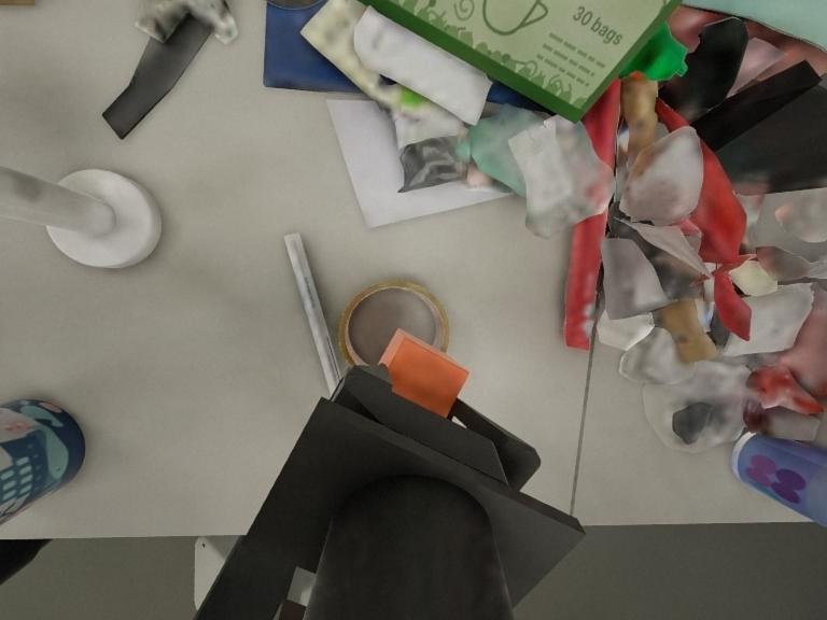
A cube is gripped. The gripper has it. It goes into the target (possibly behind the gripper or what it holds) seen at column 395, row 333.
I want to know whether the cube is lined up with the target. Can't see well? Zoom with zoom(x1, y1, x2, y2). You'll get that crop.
zoom(280, 220, 580, 520)
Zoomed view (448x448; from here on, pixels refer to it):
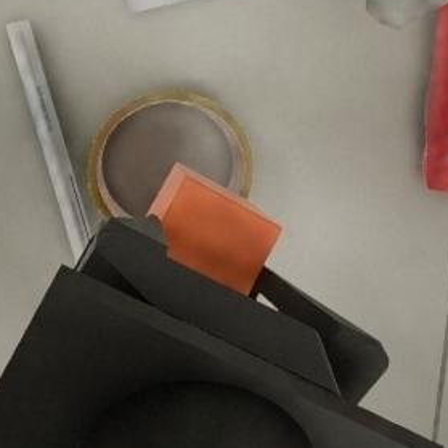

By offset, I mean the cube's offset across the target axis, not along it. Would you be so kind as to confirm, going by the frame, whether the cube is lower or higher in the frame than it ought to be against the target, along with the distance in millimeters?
Lower, 27.9 mm

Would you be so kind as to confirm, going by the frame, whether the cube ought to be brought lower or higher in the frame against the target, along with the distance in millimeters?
Higher, 27.9 mm
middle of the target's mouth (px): (172, 170)
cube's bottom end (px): (192, 224)
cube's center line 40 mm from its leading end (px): (202, 248)
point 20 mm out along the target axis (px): (174, 176)
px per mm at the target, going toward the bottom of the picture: 1.9
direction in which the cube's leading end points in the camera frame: [-0.13, -0.06, 0.99]

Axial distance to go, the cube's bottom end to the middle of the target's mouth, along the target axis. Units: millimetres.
Hard to tell when looking along the axis: probably 0 to 15 mm. A look from the side would settle it.
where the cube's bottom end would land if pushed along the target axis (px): (191, 221)
